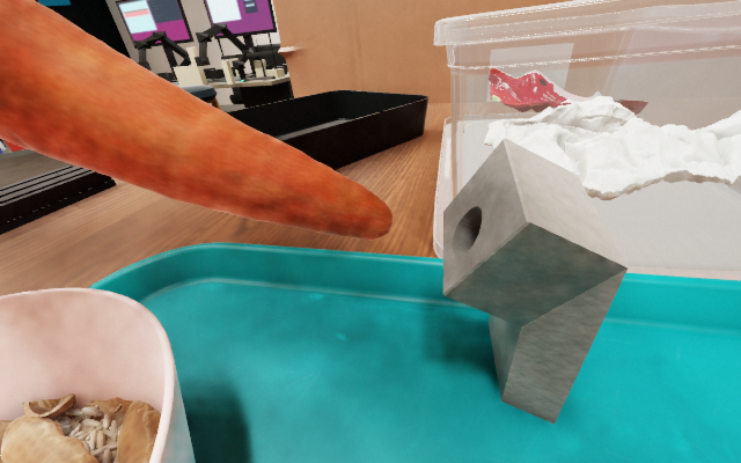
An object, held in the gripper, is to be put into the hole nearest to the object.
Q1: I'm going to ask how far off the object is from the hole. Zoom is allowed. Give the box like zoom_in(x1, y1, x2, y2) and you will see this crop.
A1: zoom_in(160, 100, 480, 420)
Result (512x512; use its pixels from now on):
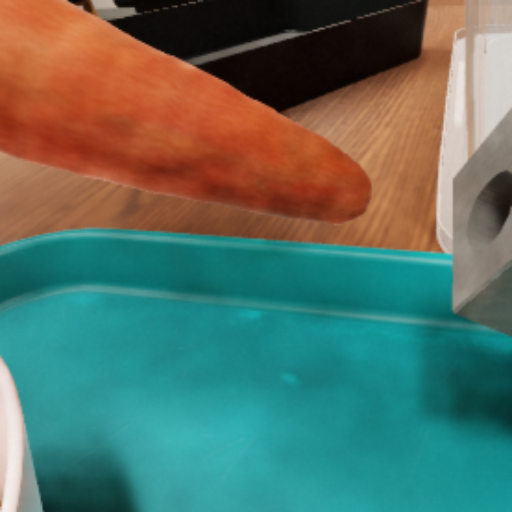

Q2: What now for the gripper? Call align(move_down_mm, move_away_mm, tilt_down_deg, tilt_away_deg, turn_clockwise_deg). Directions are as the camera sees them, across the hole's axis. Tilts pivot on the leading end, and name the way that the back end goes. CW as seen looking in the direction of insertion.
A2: align(-6.6, 2.0, 0, 4, 0)
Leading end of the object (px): (370, 204)
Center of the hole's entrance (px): (490, 210)
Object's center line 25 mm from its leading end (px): (212, 136)
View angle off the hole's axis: 65°
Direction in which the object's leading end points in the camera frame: [0.90, 0.37, 0.23]
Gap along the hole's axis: 19 mm
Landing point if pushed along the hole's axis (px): (477, 250)
